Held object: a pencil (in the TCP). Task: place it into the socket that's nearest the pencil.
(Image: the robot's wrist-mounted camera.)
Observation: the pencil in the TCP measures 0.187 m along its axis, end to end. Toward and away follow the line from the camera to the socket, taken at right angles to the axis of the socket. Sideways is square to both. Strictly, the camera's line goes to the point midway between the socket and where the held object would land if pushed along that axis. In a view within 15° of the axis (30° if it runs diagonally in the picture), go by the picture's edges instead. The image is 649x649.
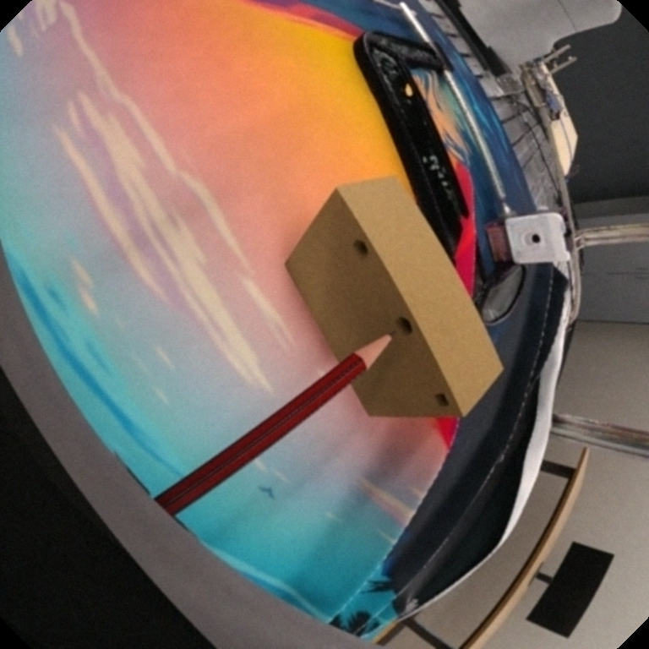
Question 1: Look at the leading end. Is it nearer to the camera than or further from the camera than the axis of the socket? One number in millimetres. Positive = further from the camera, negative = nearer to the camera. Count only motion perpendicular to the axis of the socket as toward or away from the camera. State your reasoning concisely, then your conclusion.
Leading end at [396, 330], socket at [403, 326]
Gap along the axis ≈ 5.7 mm
Pushed straight in, it lands at [406, 323]
Its miss has a component of 4.1 px nearer to the camera
Scale that way ≈ 1.83 px/mm
Offset = 4.1 / 1.83 = 2.2 mm
=> -2.2

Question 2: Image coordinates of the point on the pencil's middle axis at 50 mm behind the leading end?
[278, 425]

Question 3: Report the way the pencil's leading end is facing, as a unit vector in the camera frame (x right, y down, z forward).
[0.73, -0.50, 0.46]

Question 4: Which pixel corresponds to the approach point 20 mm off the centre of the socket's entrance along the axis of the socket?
[363, 353]

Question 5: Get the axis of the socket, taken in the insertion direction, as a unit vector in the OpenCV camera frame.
[0.78, -0.42, 0.46]

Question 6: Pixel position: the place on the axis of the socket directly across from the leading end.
[393, 333]

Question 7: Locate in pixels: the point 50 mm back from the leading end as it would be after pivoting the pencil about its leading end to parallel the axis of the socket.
[268, 412]
